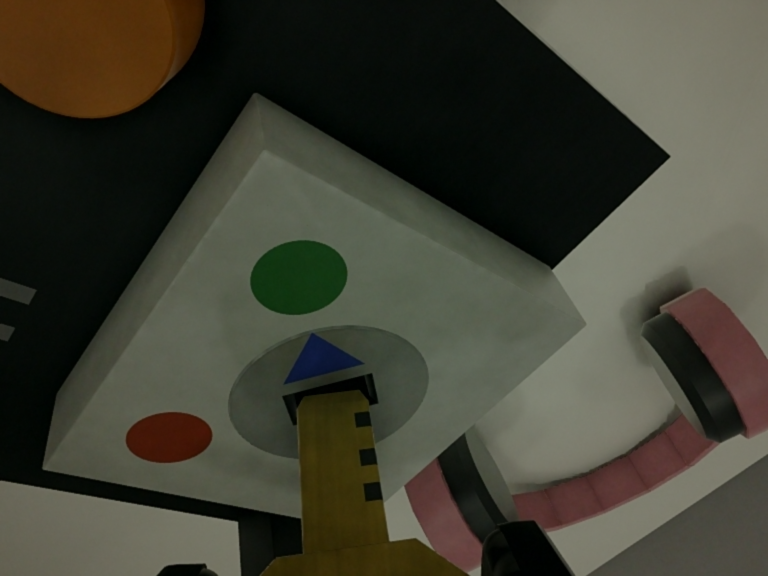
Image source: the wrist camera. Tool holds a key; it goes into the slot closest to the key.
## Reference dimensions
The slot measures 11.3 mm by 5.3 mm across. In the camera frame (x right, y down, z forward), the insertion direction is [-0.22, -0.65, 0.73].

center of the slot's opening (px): [331, 399]
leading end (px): [331, 396]
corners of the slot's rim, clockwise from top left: [287, 397], [368, 376], [374, 401], [296, 422]
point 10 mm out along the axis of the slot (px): [343, 456]
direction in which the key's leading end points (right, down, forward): [-0.14, -0.65, 0.75]
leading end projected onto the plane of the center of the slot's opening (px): [330, 388]

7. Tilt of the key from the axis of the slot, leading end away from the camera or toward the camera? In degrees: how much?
away, 1 deg

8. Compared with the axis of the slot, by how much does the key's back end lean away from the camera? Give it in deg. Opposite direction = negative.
-1

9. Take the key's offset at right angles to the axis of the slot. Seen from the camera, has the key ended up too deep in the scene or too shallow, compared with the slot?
Too shallow

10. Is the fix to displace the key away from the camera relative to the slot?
Yes

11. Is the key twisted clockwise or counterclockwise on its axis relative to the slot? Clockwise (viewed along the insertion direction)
clockwise

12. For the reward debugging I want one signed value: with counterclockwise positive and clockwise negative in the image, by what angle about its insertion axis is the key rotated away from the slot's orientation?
-6°
